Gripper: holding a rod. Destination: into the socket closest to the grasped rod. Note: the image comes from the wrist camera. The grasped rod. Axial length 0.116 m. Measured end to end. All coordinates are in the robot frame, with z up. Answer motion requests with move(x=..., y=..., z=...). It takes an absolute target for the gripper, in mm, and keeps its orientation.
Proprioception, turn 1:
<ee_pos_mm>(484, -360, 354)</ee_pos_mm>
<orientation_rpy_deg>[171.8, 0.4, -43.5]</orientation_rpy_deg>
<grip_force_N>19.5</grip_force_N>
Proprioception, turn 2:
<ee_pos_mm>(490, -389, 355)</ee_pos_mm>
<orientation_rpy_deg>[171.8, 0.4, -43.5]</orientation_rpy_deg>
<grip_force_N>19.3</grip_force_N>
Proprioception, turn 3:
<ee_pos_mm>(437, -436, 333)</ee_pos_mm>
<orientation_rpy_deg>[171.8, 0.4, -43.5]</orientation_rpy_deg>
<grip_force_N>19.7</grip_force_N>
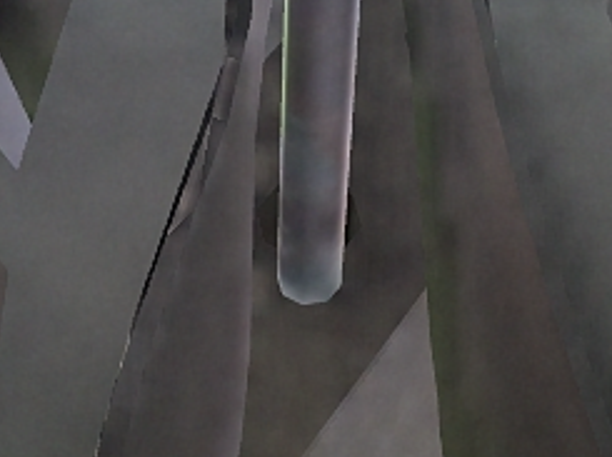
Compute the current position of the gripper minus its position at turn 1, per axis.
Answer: (-47, -76, -21)
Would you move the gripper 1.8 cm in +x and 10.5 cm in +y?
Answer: move(x=455, y=-331, z=333)
